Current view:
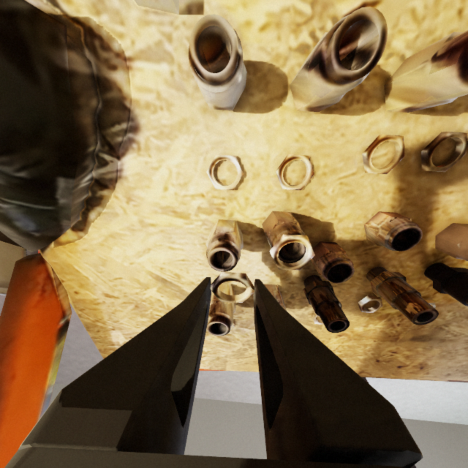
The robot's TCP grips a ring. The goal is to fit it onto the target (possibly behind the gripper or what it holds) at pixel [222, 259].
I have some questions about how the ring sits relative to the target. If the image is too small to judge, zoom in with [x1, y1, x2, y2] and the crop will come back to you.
[190, 220, 290, 320]
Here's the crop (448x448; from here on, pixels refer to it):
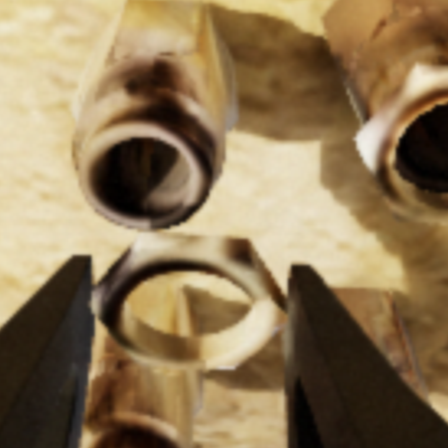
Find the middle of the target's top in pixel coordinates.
(144, 176)
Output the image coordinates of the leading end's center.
(190, 295)
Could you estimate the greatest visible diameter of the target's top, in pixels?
137
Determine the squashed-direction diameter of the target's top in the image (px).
113
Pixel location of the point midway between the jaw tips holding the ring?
(190, 292)
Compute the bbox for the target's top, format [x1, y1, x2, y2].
[76, 117, 212, 231]
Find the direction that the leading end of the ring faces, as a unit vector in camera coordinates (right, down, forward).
[0.03, -0.55, 0.83]
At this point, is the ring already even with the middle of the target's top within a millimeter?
no
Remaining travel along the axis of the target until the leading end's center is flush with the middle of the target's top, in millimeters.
12.9 mm
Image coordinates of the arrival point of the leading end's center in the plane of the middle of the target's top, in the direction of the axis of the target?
(192, 238)
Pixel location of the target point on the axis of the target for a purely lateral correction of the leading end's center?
(137, 229)
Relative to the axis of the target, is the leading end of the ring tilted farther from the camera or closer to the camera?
closer
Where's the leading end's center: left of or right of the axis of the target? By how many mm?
8.5 mm right
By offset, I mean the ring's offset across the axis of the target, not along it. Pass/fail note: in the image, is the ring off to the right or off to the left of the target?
Off to the right
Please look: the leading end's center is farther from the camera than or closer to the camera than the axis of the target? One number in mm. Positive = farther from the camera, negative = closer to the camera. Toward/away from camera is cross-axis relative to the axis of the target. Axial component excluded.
11.2
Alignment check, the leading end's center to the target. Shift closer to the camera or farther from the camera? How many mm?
11.2 mm closer
